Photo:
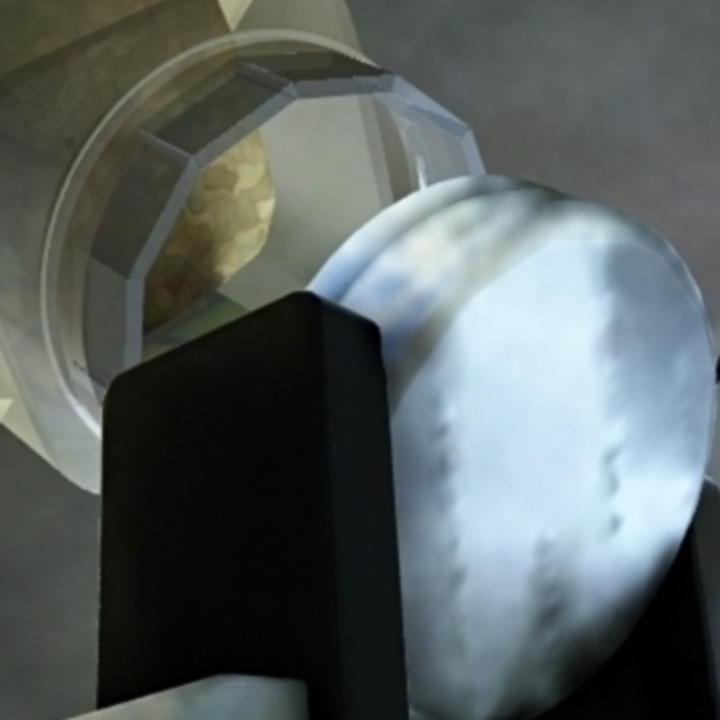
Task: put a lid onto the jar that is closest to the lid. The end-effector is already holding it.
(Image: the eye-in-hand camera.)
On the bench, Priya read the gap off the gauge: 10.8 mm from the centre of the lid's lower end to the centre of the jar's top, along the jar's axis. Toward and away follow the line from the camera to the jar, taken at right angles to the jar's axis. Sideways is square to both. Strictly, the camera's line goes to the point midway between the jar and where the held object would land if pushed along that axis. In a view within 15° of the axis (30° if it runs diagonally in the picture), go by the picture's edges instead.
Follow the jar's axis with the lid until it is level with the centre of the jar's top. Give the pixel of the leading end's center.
[368, 392]
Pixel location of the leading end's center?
[448, 441]
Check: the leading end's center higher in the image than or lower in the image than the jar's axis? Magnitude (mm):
4.7 mm lower
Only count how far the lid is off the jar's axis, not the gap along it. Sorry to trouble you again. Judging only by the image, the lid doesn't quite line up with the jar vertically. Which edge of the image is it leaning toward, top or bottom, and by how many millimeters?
Bottom, 4.7 mm
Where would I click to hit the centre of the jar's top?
[327, 304]
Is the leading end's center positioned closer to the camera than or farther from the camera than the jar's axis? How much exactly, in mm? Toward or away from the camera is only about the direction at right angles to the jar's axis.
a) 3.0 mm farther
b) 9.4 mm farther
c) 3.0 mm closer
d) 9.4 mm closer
b
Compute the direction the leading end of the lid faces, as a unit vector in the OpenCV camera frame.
[-0.68, -0.29, 0.67]
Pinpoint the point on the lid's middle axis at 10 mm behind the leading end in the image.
[537, 481]
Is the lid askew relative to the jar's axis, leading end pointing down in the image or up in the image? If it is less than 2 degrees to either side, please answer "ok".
down
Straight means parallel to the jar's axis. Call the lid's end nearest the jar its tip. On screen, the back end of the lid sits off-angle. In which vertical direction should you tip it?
Down
